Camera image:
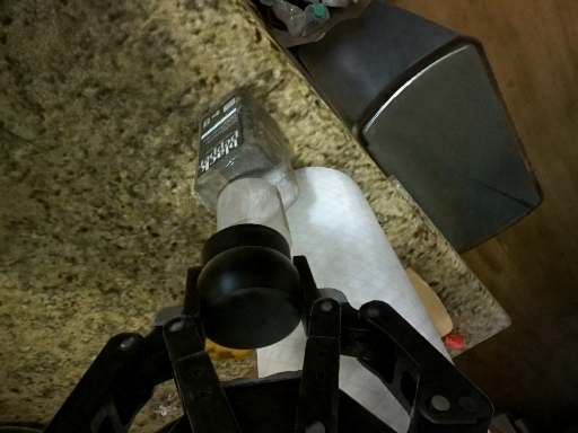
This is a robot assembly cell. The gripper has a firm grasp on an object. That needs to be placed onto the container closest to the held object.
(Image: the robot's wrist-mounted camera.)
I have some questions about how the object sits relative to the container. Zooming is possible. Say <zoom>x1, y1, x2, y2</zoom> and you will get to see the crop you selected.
<zoom>160, 180, 350, 370</zoom>
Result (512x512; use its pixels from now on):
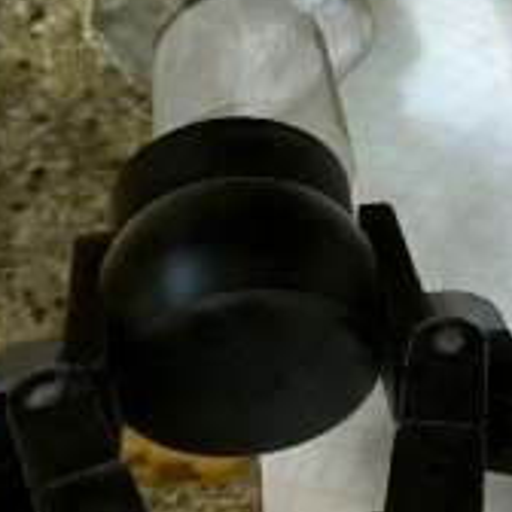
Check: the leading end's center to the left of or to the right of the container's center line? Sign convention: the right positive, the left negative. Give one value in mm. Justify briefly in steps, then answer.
Leading end at (230, 205), container at (256, 180)
Gap along the axis ≈ 9.3 mm
Pushed straight on, it lands at (227, 175)
Its miss has a component of 28.0 px to the left
Scale that way ≈ 4.89 px/mm
Offset = 28.0 / 4.89 = 5.7 mm
Final answer: -5.7
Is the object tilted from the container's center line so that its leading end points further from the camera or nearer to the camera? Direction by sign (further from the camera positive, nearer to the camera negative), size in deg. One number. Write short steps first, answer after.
Leading end at (230, 205)
30 mm back along its center line: (243, 328)
If it were straight, that would be at (241, 319)
The difference has a component of 9.4 px further from the camera
At about 3.87 px/mm, that's 9.4 / 3.87 = 2.4 mm
Its back end leans asin(2.4 / 30) = 5° that way, so its leading end points nearer to the camera
Final answer: -5
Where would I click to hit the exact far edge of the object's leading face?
(240, 282)
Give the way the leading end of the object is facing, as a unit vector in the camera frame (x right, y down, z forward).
[-0.16, -0.65, 0.75]
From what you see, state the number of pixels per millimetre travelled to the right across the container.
4.9
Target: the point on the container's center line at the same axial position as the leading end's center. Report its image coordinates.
(260, 210)
